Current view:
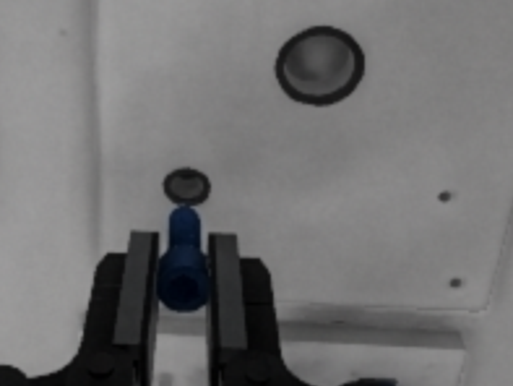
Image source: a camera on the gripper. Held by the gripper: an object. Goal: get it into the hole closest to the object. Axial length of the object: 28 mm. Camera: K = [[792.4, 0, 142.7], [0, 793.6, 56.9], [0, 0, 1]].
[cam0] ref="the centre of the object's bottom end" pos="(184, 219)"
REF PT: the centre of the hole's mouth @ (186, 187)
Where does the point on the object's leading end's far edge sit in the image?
(184, 233)

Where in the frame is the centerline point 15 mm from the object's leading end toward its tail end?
(183, 254)

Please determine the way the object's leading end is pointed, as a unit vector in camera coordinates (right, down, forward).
[0.06, -0.35, 0.93]

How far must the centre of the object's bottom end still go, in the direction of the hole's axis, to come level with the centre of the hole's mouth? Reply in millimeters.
13.9 mm

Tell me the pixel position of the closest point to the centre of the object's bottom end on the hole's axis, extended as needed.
(186, 219)

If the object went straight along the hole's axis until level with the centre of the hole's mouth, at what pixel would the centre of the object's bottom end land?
(185, 187)

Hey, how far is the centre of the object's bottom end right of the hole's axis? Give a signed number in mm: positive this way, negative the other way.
-0.4

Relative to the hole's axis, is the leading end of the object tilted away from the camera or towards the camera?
Away

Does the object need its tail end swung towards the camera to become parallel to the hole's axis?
No
